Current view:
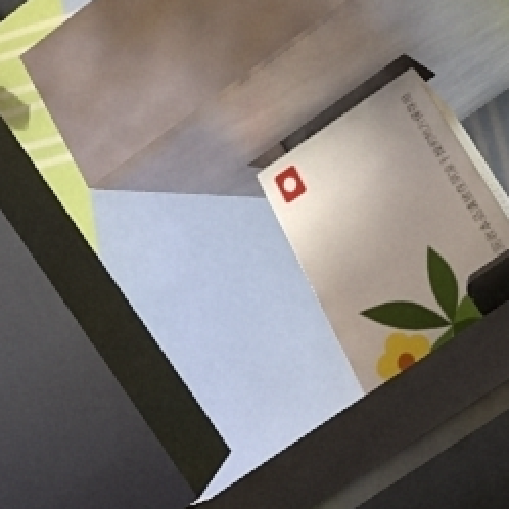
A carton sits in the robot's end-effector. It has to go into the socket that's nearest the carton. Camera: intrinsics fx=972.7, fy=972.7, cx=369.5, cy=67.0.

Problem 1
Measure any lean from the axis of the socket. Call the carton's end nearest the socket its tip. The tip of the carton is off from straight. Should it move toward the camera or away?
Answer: toward

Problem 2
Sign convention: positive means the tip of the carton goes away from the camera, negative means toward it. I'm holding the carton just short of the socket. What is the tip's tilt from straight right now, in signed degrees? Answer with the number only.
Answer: 13

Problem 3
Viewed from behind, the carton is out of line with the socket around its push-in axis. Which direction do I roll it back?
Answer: Counterclockwise

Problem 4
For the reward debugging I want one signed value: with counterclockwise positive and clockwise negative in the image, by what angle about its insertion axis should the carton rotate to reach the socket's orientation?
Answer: 3°

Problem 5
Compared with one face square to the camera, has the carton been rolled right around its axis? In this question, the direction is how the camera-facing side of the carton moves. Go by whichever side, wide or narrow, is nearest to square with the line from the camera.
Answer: No
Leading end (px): x=358, y=141
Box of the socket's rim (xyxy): [246, 53, 436, 172]
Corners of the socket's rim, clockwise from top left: x=246, y=165, x=404, y=53, x=436, y=74, x=297, y=172
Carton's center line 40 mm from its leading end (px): x=459, y=316
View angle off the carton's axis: 64°
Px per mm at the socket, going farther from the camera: 1.2
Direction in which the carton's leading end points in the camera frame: [-0.45, -0.75, 0.49]
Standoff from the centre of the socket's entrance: 5.4 mm
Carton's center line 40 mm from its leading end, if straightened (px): x=470, y=317
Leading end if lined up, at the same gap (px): x=360, y=140
